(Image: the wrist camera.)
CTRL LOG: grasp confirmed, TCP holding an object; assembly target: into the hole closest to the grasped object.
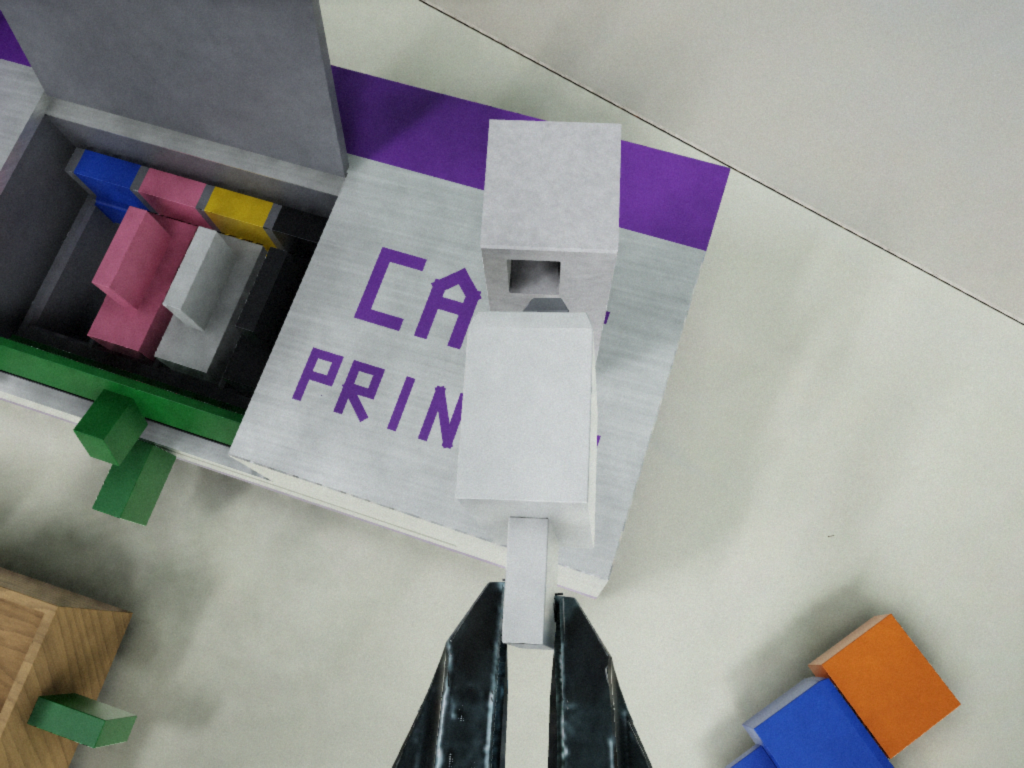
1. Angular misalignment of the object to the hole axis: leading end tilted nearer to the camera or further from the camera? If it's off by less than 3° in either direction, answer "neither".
neither

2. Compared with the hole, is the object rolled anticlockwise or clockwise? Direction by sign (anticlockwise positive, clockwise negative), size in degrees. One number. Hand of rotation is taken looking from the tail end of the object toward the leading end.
4

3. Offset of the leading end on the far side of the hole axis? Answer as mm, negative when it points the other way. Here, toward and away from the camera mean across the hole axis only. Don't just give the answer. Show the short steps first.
Leading end at [549, 309], hole at [533, 278]
Gap along the axis ≈ 9.9 mm
Pushed straight in, it lands at [551, 259]
Its miss has a component of 19.4 px nearer to the camera
Scale that way ≈ 2.18 px/mm
Offset = 19.4 / 2.18 = 8.9 mm
Answer: -8.9

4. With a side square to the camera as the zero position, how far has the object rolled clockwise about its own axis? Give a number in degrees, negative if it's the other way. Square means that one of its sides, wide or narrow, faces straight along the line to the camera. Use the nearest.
-5

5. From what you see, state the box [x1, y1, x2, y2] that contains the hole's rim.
[506, 259, 560, 295]

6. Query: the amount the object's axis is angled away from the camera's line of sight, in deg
67°

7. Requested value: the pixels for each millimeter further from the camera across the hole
2.1

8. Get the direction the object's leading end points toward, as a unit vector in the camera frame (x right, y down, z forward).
[0.06, -0.95, 0.31]

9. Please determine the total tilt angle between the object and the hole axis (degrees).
1°
